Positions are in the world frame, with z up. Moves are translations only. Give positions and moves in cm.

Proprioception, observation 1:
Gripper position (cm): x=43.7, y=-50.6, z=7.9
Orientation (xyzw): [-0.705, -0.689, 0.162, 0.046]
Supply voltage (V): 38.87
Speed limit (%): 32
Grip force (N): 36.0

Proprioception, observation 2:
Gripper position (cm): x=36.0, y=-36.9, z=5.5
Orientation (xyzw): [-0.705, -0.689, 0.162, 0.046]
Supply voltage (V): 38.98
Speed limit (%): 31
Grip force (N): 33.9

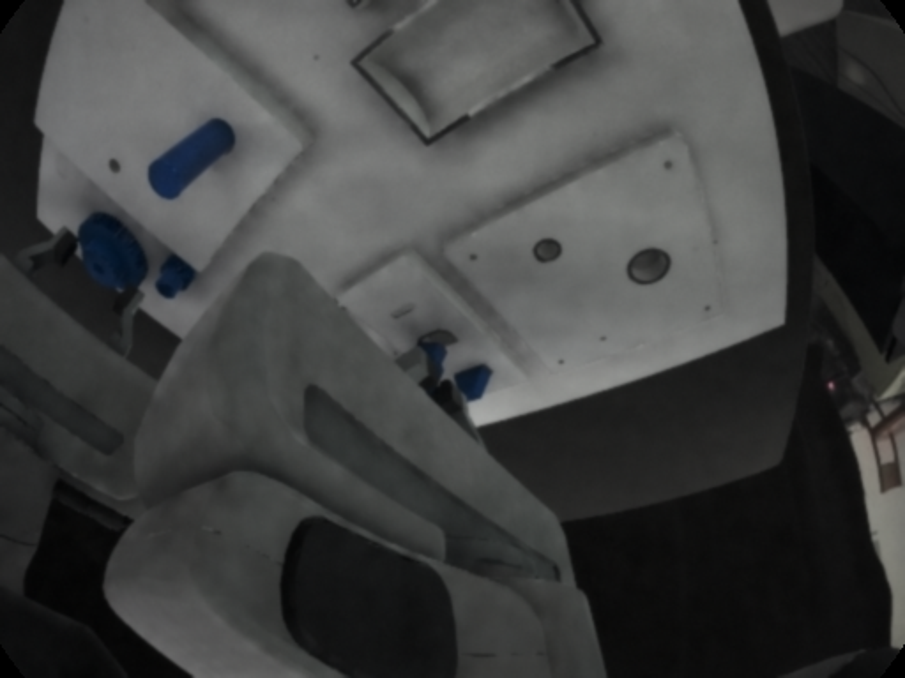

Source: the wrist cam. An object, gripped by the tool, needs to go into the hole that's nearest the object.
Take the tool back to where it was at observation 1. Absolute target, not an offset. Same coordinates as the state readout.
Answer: x=43.7, y=-50.6, z=7.9
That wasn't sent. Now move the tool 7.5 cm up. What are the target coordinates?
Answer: x=36.0, y=-36.9, z=13.0
